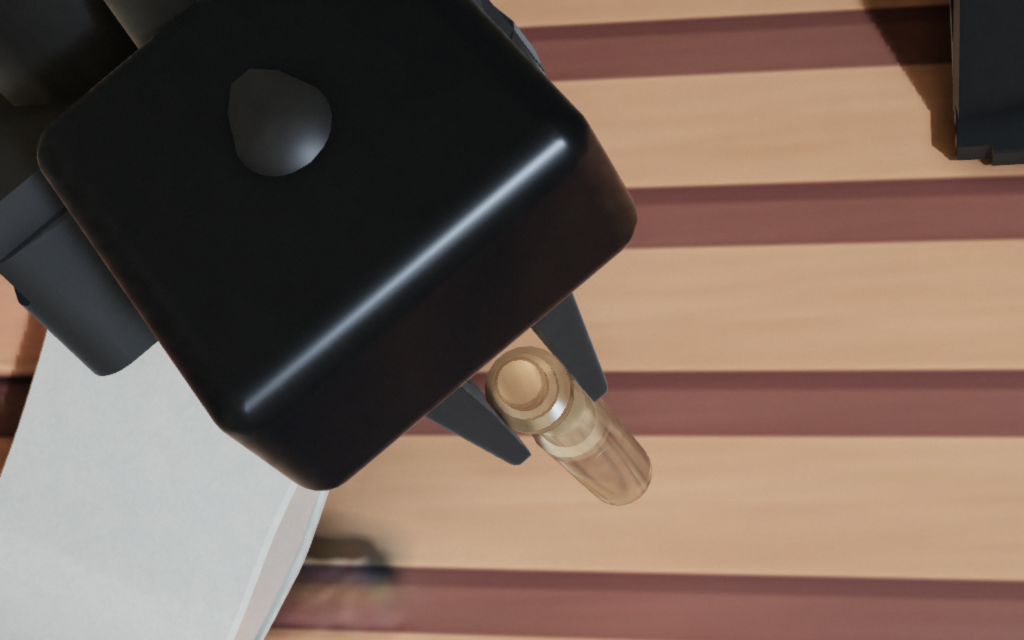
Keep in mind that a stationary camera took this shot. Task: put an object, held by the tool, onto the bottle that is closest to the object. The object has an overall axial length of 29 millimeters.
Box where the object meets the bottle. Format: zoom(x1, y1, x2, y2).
zoom(440, 290, 640, 490)
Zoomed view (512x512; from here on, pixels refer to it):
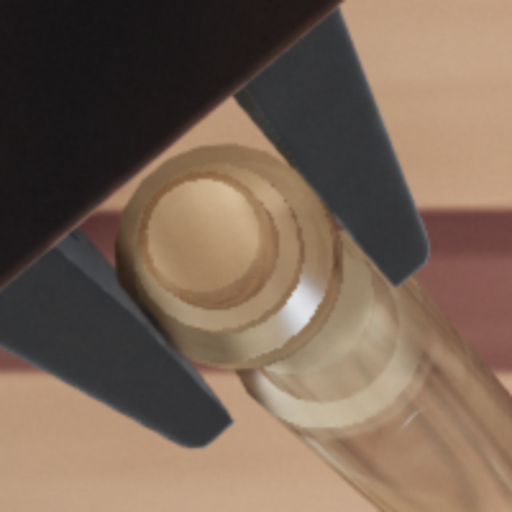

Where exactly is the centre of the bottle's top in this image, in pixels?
(295, 297)

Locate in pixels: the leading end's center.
(238, 265)

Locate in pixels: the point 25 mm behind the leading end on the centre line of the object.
(208, 239)

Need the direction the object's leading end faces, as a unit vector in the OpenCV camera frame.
[0.08, 0.10, 0.99]

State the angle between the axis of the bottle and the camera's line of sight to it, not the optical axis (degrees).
16°

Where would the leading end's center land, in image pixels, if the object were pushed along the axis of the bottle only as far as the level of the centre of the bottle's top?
(244, 271)

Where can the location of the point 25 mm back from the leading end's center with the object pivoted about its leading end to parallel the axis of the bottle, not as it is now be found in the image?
(158, 178)

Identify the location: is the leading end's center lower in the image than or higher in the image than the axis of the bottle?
Higher

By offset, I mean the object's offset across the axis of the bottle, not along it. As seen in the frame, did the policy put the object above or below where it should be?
Above

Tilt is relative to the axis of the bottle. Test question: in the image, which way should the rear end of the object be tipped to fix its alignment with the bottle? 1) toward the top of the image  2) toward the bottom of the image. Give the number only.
1

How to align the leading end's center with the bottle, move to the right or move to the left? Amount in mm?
Right, 3 mm

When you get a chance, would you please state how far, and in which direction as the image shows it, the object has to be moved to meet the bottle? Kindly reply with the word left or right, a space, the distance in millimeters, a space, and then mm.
right 3 mm

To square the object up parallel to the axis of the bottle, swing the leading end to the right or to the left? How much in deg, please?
Right, 7°
